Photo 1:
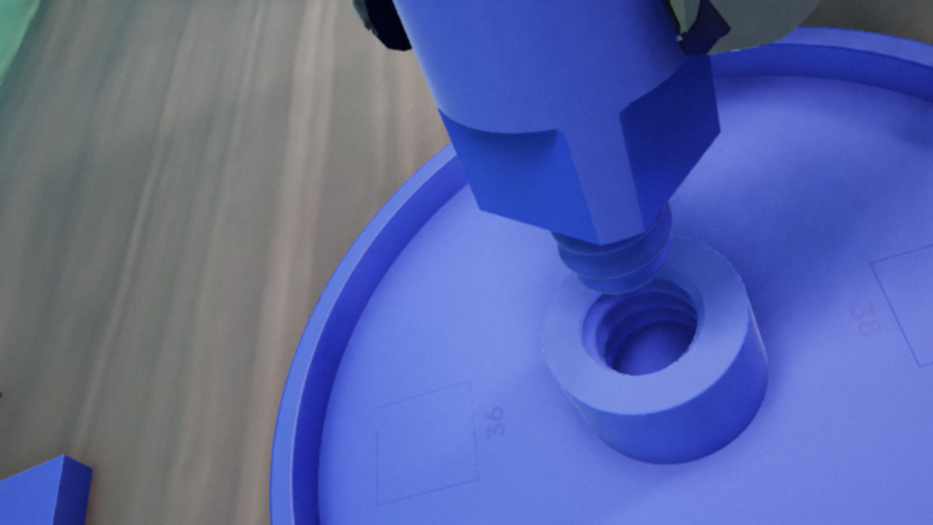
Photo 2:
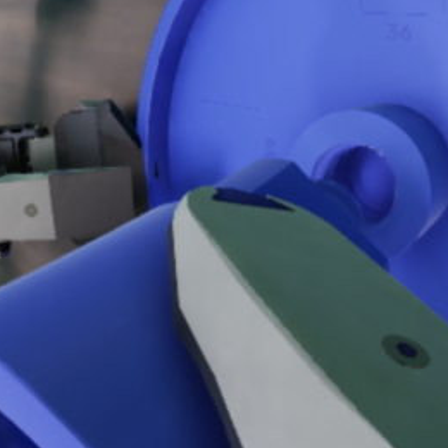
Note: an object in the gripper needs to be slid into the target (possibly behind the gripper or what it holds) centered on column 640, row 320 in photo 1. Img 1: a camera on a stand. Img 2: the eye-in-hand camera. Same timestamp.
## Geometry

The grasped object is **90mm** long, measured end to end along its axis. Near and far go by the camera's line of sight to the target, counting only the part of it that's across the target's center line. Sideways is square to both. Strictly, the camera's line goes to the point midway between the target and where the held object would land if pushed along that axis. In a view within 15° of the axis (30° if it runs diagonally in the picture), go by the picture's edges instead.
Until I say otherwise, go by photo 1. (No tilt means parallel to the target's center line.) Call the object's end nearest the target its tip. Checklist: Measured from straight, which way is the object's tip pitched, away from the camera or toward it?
The tip is pitched 7° toward the camera.

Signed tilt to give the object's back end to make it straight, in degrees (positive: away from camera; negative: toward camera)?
-7°

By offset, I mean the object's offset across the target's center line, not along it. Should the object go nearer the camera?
Yes

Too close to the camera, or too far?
Too far.

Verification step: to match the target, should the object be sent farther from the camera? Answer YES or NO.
NO

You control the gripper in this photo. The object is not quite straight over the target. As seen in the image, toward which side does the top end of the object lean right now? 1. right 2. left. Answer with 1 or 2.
1

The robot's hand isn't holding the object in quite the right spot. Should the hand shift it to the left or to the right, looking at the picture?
It should shift it to the left.

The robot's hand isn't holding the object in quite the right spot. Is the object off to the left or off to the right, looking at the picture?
It's off to the right.

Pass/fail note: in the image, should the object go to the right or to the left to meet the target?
To the left
